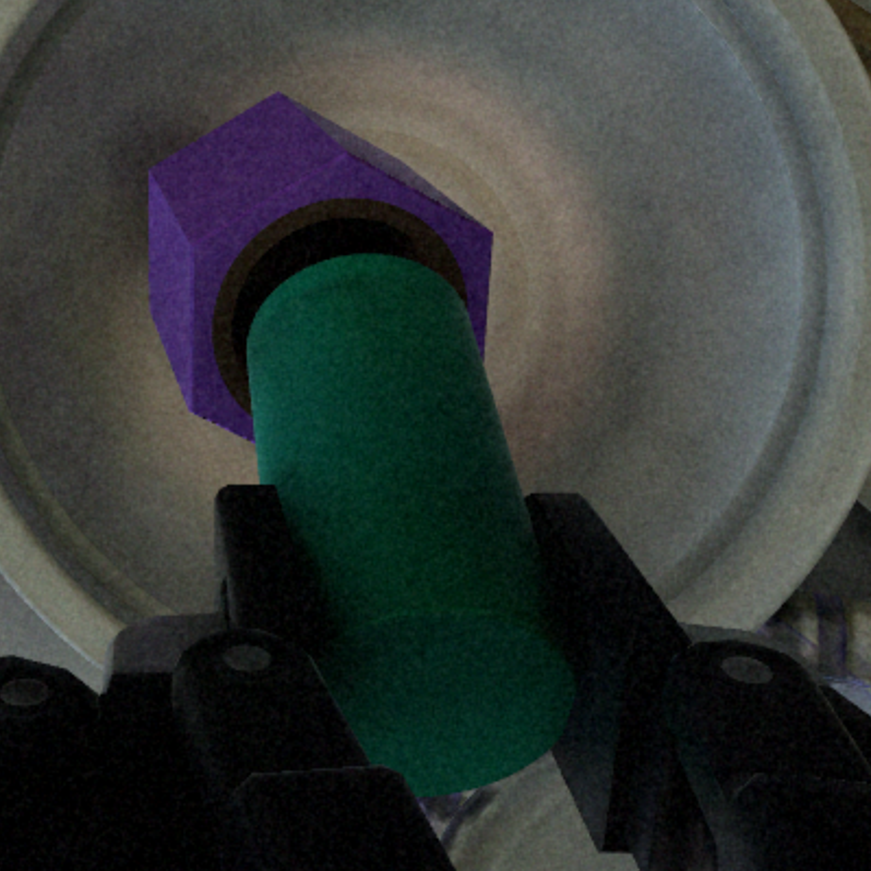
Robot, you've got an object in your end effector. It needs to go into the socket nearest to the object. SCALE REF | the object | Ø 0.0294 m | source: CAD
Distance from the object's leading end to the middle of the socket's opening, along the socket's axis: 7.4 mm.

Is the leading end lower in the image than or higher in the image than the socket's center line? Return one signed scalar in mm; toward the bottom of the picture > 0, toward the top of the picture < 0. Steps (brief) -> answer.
Leading end at (357, 343), socket at (341, 324)
Gap along the axis ≈ 7.4 mm
Pushed straight in, it lands at (343, 324)
Its miss has a component of 0.3 px toward the bottom of the picture
Scale that way ≈ 6.93 px/mm
Offset = 0.3 / 6.93 = 0.0 mm
Answer: 0.0

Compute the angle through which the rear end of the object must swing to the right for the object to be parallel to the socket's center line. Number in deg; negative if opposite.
6

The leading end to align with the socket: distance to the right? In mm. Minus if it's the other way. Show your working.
Leading end at (357, 343), socket at (341, 324)
Gap along the axis ≈ 7.4 mm
Pushed straight in, it lands at (343, 324)
Its miss has a component of 2.7 px to the right
Scale that way ≈ 7.18 px/mm
Offset = 2.7 / 7.18 = 0.4 mm
Answer: -0.4

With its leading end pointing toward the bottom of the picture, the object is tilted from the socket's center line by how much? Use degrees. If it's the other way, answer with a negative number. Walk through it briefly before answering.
Leading end at (357, 343)
50 mm back along its center line: (417, 638)
If it were straight, that would be at (486, 513)
The difference has a component of 136.4 px toward the bottom of the picture
At about 8.73 px/mm, that's 136.4 / 8.73 = 15.6 mm
Its rear end leans asin(15.6 / 50) = 18° that way, so its leading end points toward the top of the picture
Answer: -18
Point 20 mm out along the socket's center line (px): (380, 377)
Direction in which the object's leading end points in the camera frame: [0.00, -0.60, 0.80]
